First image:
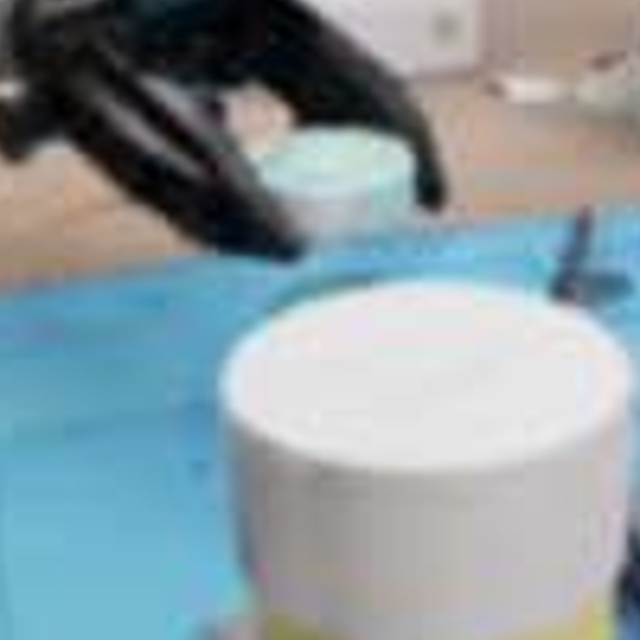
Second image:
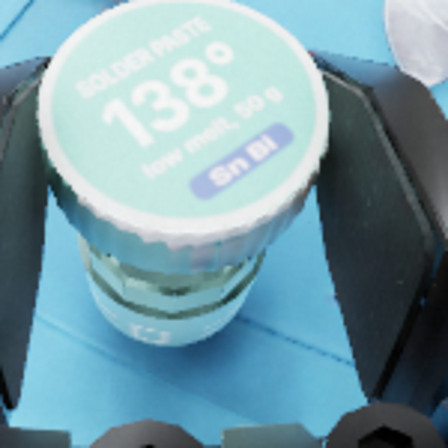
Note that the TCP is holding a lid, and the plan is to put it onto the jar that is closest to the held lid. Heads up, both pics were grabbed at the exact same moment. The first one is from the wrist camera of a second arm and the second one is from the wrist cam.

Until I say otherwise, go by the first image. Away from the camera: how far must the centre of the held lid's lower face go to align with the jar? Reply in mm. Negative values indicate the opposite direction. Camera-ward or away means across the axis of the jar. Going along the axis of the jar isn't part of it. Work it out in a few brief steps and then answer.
The first image: bottom at (328, 207), jar at (340, 306)
The second image: bottom at (180, 149), jar at (174, 208)
Let g be the gap along the axis, d the offset away from the first image's camera, and s the offset to the right in the first image
s ≈ -1.5 mm
In the first image it looks 22.6 mm out along the axis: 0.9 g + 0.43 d = 22.6
In the second image it looks 8.3 mm out along the axis: 0.44 g - 0.76 d + 0.48 s = 8.3
Solving: g = 24.1 mm, d = 2.1 mm
=> -2.1
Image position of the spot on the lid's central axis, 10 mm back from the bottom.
(326, 166)
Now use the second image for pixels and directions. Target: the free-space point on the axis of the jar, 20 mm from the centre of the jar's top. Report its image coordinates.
(179, 148)
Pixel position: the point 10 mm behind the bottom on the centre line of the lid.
(184, 108)
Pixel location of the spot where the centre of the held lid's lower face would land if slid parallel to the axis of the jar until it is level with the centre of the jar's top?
(175, 221)
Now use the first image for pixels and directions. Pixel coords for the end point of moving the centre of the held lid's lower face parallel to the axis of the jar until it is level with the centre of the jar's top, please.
(333, 302)
